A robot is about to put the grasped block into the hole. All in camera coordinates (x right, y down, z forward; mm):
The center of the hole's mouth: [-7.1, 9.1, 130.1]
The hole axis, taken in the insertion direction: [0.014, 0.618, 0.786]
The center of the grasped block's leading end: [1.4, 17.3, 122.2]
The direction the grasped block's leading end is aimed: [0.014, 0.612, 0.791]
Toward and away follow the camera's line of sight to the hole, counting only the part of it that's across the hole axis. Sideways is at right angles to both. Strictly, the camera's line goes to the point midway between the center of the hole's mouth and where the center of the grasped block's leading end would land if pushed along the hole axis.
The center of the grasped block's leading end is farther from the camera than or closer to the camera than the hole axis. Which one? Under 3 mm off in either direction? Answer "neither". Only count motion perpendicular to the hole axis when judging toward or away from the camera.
Closer
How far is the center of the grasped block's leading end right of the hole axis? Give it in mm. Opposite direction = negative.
7.8
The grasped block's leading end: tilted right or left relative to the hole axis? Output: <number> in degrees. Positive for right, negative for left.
0
